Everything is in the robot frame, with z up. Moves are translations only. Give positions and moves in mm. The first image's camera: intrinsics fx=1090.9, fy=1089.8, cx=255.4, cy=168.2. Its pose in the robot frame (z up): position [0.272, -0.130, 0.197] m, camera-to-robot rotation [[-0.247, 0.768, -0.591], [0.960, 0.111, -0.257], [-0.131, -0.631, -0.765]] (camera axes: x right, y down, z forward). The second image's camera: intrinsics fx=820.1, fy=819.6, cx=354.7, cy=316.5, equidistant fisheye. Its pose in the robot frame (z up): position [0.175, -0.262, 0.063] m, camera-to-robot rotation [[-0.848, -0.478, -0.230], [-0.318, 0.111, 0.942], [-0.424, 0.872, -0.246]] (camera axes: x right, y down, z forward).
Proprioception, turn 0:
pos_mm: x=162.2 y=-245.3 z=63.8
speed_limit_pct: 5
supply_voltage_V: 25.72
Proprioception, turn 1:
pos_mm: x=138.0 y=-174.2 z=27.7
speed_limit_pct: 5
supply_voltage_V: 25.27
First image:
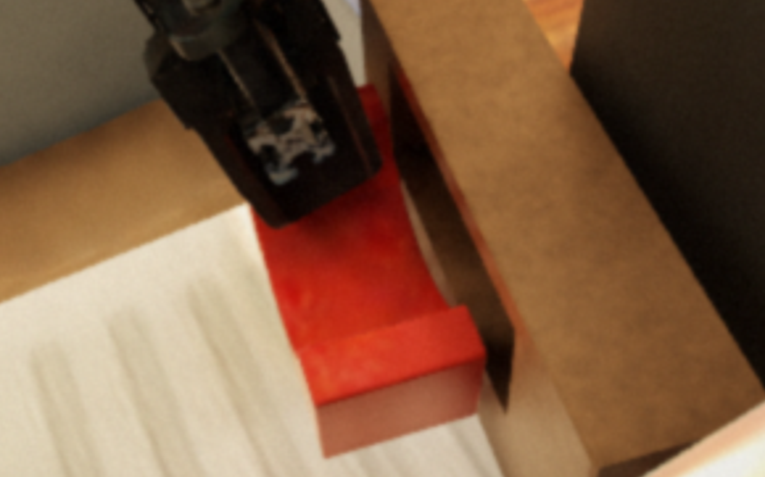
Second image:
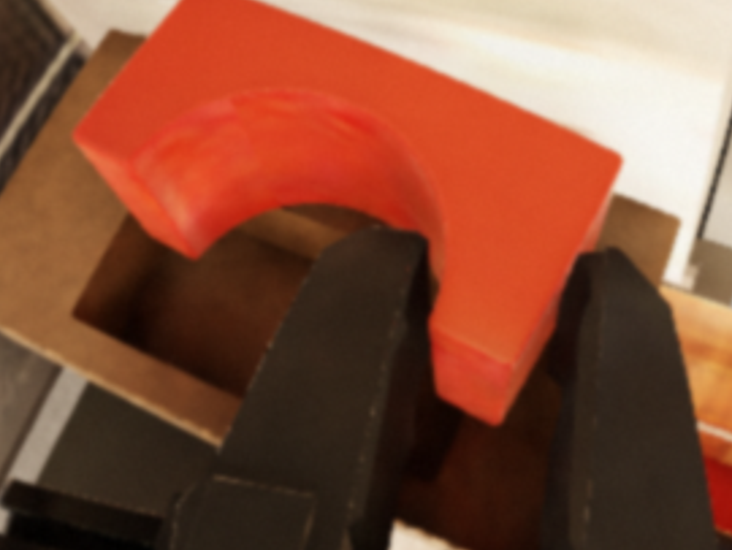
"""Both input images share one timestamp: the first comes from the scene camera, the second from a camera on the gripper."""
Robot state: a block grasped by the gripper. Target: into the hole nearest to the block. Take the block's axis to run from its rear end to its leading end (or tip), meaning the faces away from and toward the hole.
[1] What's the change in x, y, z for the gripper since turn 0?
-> x=-24.2 y=71.1 z=-36.1
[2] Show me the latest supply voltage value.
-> 25.27 V
